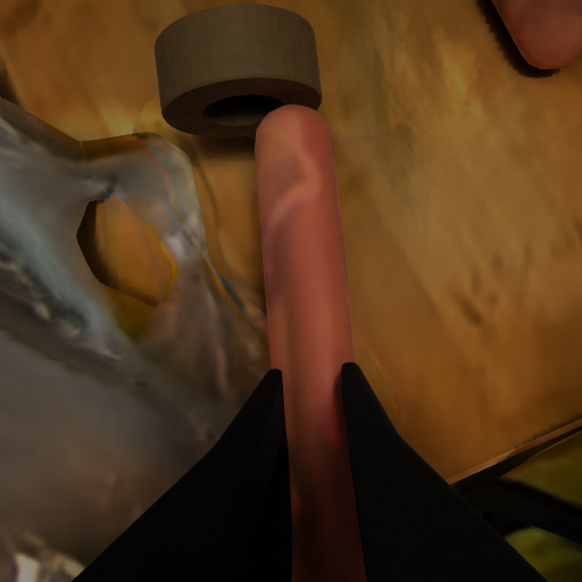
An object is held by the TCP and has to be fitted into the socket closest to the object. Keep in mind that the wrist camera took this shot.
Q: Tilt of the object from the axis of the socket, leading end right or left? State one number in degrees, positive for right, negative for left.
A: 2

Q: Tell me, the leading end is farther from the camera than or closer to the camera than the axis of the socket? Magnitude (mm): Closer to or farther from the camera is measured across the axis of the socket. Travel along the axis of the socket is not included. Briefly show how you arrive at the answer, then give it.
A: Leading end at (290, 108), socket at (243, 111)
Gap along the axis ≈ 1.8 mm
Pushed straight in, it lands at (289, 100)
Its miss has a component of 4.9 px closer to the camera
Scale that way ≈ 1.52 px/mm
Offset = 4.9 / 1.52 = 3.2 mm
So: Closer, 3.2 mm

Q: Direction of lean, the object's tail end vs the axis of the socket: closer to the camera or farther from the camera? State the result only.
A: Closer

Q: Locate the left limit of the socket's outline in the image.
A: (201, 116)

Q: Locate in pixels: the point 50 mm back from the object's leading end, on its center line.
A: (308, 314)

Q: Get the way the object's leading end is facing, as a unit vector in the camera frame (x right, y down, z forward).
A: [-0.08, -0.98, 0.17]

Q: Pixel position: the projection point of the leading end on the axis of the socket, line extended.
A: (244, 118)

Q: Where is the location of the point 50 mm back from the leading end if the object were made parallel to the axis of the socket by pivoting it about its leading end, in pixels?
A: (315, 315)
